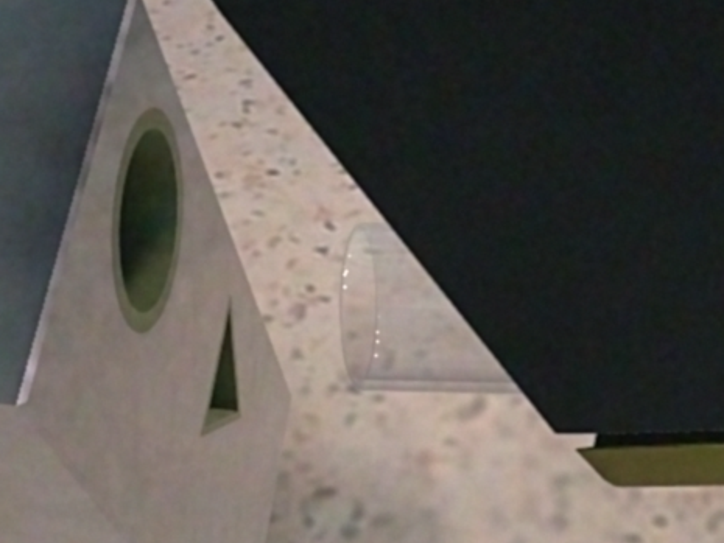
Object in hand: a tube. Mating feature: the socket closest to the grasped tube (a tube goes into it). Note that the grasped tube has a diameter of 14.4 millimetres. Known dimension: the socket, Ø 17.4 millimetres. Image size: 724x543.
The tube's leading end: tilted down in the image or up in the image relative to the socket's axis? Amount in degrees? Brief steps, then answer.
Leading end at (358, 306)
10 mm back along its center line: (474, 307)
If it were straight, that would be at (475, 315)
The difference has a component of 8.3 px up in the image
At about 11.85 px/mm, that's 8.3 / 11.85 = 0.7 mm
Its tail end leans asin(0.7 / 10) = 4° that way, so its leading end points down in the image
Final answer: Down, 4°

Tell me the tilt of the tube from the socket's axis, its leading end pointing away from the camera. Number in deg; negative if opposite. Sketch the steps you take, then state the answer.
If it were straight, the tube would be seen about 81° from end-on
It's seen about 77° from end-on
Its tail end leans 81 - 77 = 4° towards the camera, so its leading end points away from the camera
Final answer: 4

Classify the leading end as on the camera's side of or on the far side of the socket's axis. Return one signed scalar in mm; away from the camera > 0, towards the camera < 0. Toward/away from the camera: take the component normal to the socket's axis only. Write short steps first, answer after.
Leading end at (358, 306), socket at (150, 220)
Gap along the axis ≈ 21.6 mm
Pushed straight in, it lands at (120, 287)
Its miss has a component of 24.5 px towards the camera
Scale that way ≈ 3.49 px/mm
Offset = 24.5 / 3.49 = 7.0 mm
Final answer: -7.0
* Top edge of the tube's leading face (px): (359, 222)
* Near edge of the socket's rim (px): (119, 216)
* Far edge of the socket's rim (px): (176, 224)
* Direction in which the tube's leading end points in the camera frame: [-0.96, 0.00, 0.27]
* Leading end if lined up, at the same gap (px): (376, 236)
